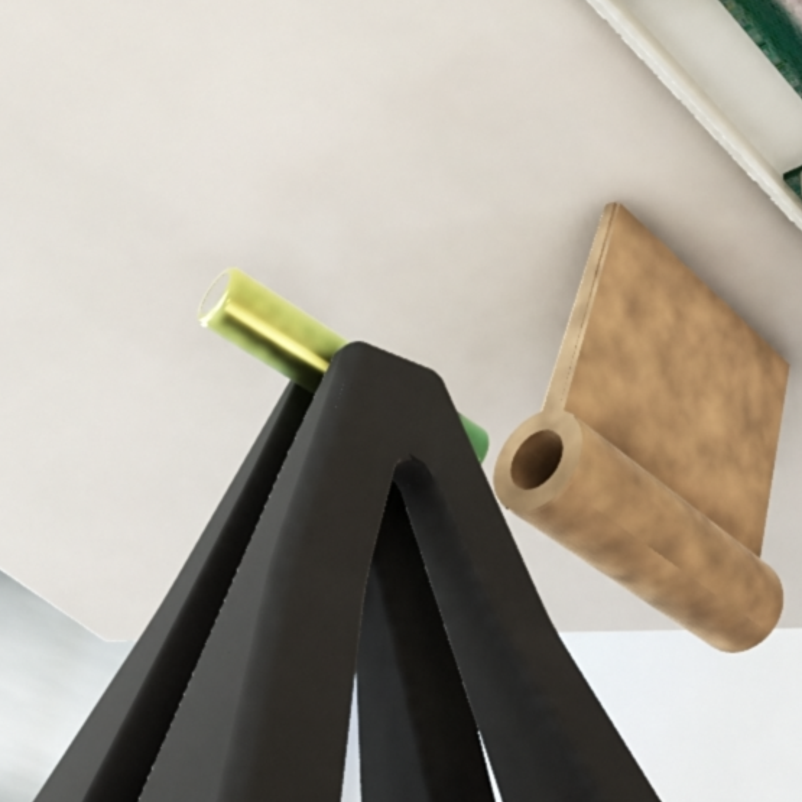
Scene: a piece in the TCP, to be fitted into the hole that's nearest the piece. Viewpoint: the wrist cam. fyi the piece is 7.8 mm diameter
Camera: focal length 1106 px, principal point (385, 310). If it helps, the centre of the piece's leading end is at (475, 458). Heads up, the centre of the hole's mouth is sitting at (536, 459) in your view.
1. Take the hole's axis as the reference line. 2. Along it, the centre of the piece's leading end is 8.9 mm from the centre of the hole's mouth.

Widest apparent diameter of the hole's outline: 67 px
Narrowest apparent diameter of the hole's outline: 43 px
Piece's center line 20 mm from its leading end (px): (357, 383)
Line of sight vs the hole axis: 50°
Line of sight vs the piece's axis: 58°
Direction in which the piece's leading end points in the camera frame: [0.76, 0.51, 0.41]
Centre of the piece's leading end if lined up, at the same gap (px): (493, 428)
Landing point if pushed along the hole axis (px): (518, 488)

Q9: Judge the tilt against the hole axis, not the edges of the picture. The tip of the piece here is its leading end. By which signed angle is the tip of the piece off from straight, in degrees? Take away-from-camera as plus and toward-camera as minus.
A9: -5°

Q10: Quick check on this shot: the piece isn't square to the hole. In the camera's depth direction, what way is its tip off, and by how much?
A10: Toward the camera, 5°
